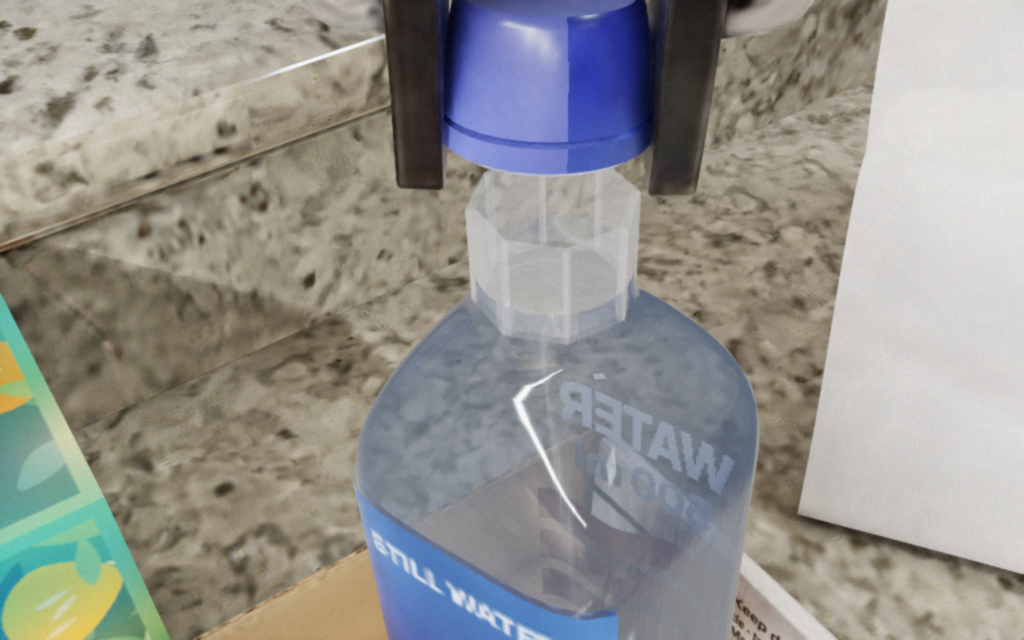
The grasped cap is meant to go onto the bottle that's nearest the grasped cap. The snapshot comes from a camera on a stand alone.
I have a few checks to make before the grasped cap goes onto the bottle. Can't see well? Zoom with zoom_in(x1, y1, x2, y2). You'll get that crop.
zoom_in(300, 0, 720, 420)
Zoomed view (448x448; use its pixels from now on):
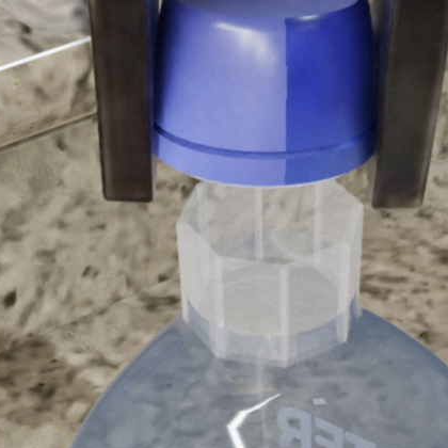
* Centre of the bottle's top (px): (270, 214)
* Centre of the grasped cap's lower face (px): (262, 145)
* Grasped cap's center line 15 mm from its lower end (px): (264, 39)
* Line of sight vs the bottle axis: 55°
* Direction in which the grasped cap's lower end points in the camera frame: [0.00, 0.85, 0.52]
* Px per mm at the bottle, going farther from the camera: 4.2
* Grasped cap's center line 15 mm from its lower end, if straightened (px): (261, 47)
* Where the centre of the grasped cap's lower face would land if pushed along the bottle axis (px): (262, 184)

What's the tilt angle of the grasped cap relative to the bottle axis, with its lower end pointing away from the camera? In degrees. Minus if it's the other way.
-10

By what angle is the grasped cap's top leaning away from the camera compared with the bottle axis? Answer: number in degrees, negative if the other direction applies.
10

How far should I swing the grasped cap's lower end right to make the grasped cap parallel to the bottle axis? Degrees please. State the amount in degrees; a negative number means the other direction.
2

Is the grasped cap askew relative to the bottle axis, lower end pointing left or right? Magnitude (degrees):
Left, 2°

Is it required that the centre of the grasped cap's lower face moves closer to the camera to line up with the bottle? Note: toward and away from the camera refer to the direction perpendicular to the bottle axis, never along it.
Yes

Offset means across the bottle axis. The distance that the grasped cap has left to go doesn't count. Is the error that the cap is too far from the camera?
Yes
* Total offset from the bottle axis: 0.0074 m
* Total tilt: 10°
